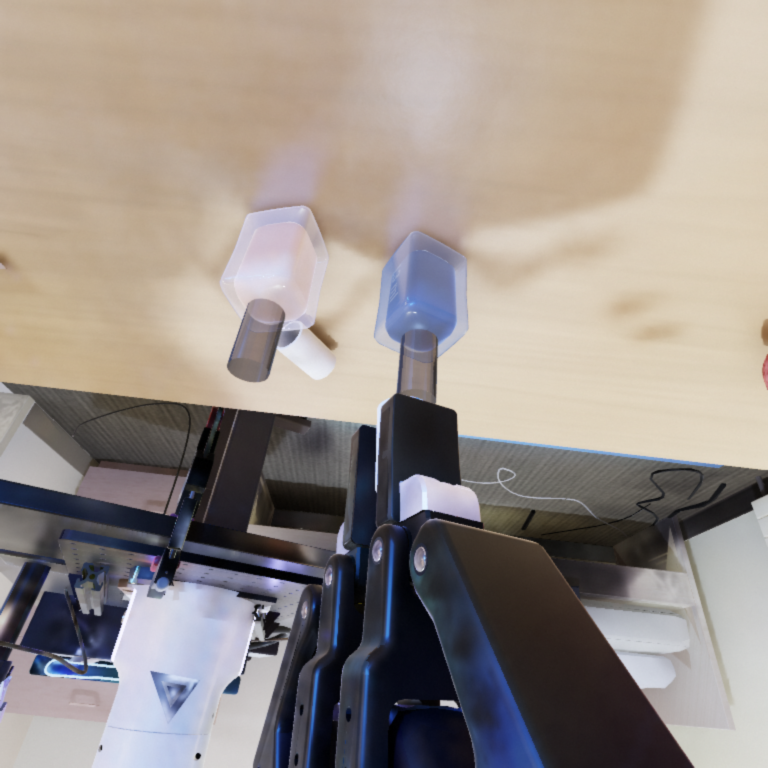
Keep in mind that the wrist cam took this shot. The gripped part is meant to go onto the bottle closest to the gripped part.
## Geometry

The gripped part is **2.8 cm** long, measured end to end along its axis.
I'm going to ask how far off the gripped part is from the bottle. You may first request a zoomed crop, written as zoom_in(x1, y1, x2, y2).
zoom_in(350, 350, 470, 470)
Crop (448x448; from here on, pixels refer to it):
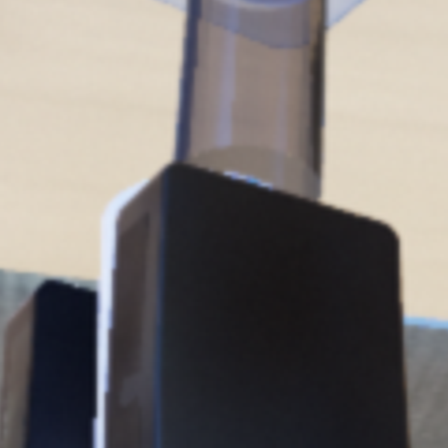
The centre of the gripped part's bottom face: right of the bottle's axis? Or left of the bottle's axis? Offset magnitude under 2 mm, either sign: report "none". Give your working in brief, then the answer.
Leading end at (201, 224), bottle at (246, 187)
Gap along the axis ≈ 3.8 mm
Pushed straight on, it lands at (204, 187)
Its miss has a component of 42.6 px left
Scale that way ≈ 11.49 px/mm
Offset = 42.6 / 11.49 = 3.7 mm
=> Left
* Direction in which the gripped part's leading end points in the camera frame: [0.03, -0.82, 0.57]
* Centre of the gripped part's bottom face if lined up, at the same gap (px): (244, 225)
